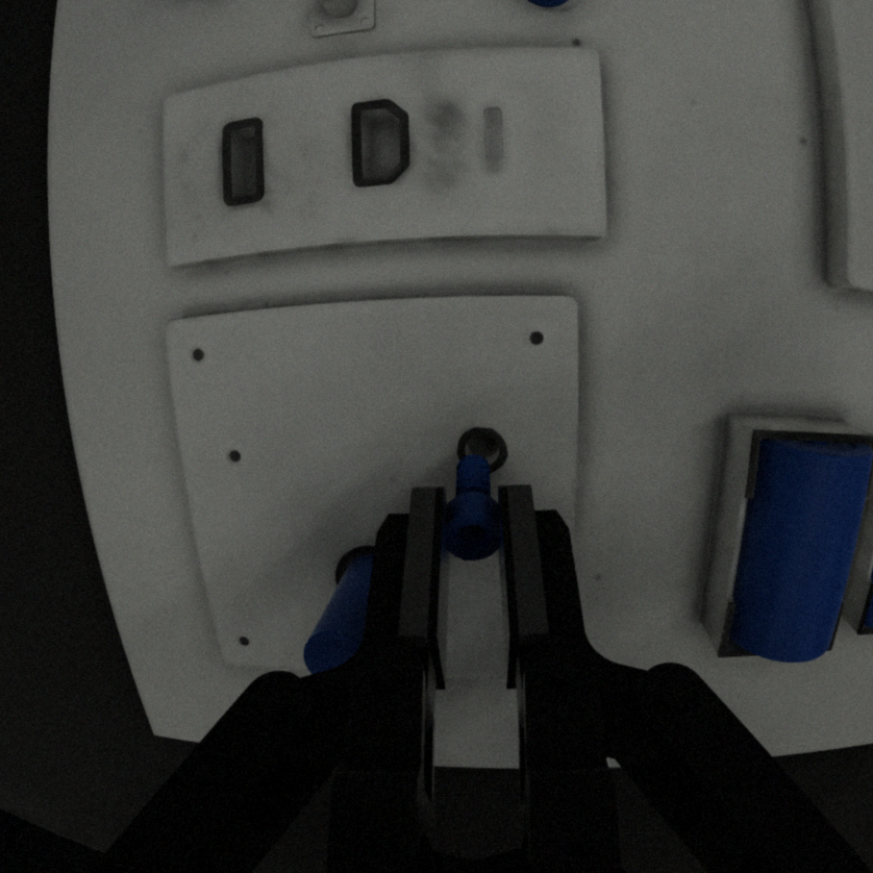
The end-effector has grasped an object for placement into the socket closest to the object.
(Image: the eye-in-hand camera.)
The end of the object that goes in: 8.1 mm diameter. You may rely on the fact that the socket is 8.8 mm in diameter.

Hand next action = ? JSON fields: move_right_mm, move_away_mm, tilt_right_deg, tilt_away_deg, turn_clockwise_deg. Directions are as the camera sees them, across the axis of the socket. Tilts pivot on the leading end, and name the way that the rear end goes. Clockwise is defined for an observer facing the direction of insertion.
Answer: {"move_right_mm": 1.5, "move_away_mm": -2.4, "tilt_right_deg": -6, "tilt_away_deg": -14, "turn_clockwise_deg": 0}
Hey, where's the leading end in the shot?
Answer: x=473, y=467
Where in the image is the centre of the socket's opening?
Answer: x=482, y=451
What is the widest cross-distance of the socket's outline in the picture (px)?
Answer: 34 px
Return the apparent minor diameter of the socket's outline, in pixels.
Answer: 33 px
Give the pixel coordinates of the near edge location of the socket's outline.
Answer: x=484, y=434
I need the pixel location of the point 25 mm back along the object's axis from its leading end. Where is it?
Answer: x=473, y=527
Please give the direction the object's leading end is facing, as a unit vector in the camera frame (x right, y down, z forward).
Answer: [0.02, -0.58, 0.82]
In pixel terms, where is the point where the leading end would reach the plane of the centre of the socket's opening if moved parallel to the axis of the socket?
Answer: x=474, y=458
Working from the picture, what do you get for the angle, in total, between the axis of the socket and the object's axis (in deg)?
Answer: 15°
